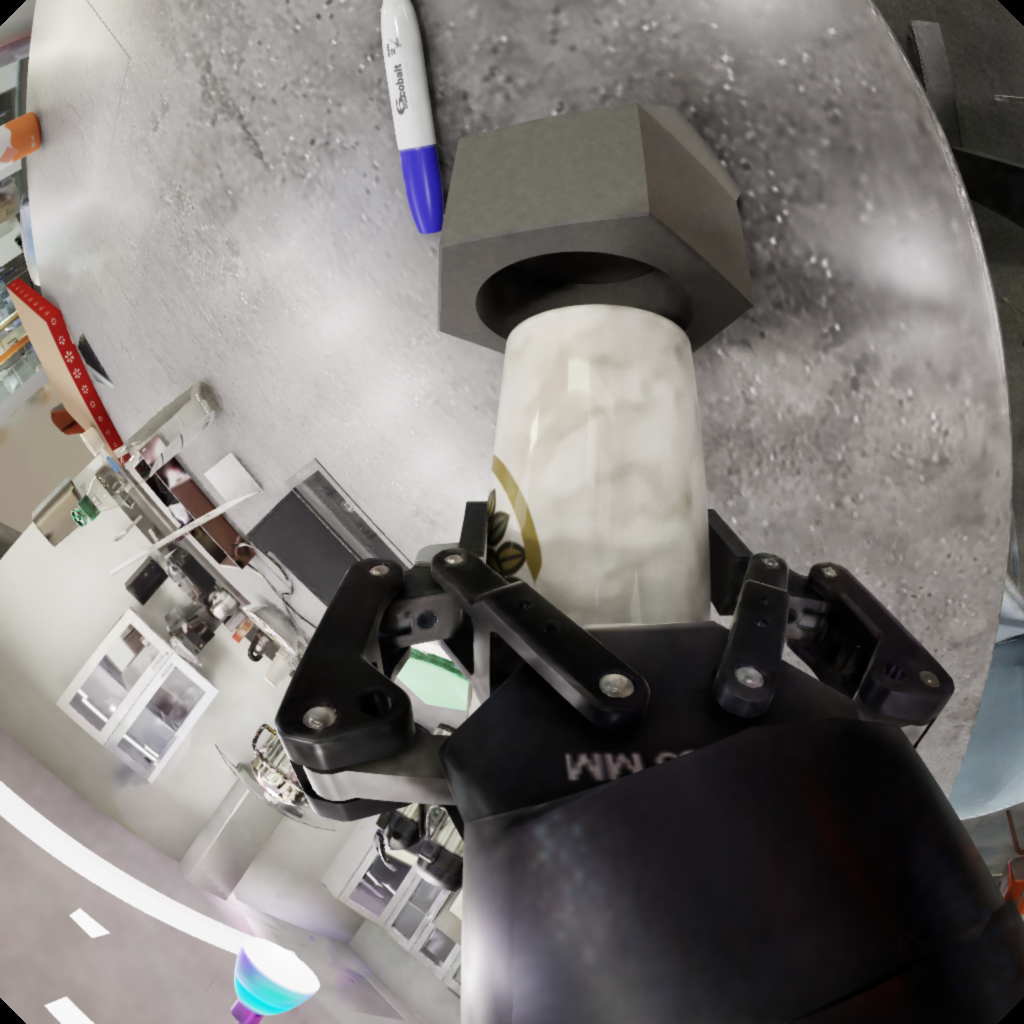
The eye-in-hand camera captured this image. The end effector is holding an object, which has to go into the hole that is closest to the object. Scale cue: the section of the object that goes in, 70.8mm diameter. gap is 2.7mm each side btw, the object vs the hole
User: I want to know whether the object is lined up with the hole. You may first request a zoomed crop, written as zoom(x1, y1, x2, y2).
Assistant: zoom(280, 130, 860, 710)
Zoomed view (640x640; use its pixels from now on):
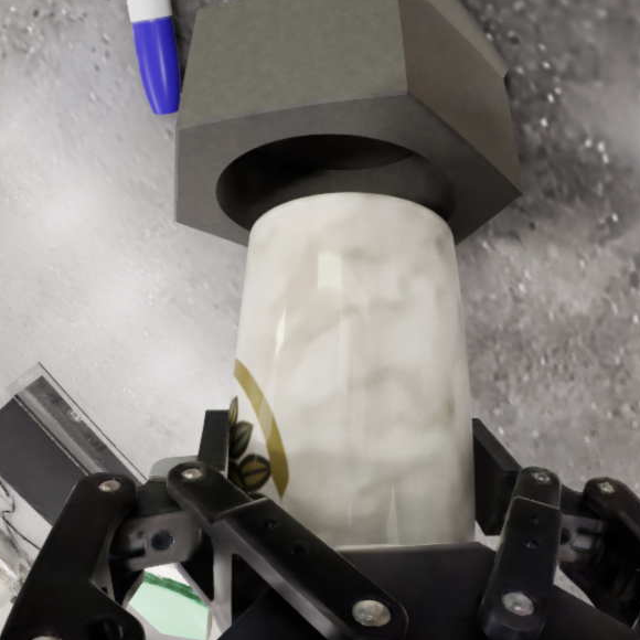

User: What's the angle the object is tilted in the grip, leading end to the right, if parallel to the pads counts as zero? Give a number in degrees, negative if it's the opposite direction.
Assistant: 0

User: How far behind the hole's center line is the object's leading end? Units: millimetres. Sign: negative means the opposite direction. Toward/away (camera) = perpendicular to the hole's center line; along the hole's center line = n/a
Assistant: 7.4
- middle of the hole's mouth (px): [336, 203]
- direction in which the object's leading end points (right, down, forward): [0.03, -1.00, 0.03]

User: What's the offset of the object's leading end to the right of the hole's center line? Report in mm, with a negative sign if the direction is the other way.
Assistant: 5.0

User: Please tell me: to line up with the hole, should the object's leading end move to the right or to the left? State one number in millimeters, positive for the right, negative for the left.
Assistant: -5.0
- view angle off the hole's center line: 61 degrees
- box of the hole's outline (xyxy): [216, 134, 456, 250]

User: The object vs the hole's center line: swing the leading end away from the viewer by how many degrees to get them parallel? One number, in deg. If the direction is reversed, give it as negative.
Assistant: 3
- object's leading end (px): [351, 232]
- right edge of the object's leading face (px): [447, 236]

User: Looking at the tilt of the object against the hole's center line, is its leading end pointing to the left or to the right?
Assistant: left
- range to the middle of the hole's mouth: 17.5 cm
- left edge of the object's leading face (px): [253, 233]
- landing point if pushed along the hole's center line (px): [351, 214]
